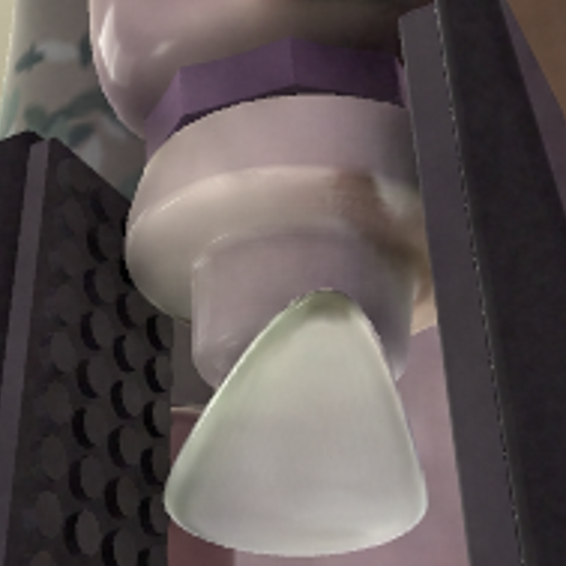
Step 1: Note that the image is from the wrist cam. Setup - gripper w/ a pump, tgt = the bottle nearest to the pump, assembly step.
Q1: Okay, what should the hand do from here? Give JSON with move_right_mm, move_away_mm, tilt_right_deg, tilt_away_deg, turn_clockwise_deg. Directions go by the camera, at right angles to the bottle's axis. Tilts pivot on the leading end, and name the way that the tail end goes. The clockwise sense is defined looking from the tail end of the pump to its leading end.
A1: {"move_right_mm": -1.9, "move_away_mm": 2.1, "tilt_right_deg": 5, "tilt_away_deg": 10, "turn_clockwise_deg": 0}

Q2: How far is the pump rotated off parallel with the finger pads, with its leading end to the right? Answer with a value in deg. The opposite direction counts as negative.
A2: 3

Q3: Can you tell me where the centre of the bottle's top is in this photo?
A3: x=292, y=159

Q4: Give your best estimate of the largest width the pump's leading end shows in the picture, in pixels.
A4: 353

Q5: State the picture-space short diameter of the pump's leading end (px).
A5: 199

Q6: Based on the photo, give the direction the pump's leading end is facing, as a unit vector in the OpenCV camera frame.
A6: [0.00, -0.78, 0.63]

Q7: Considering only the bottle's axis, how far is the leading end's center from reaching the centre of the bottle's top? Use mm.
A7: 4.9 mm

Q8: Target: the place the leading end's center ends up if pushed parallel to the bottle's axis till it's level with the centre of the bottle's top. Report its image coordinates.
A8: x=311, y=147
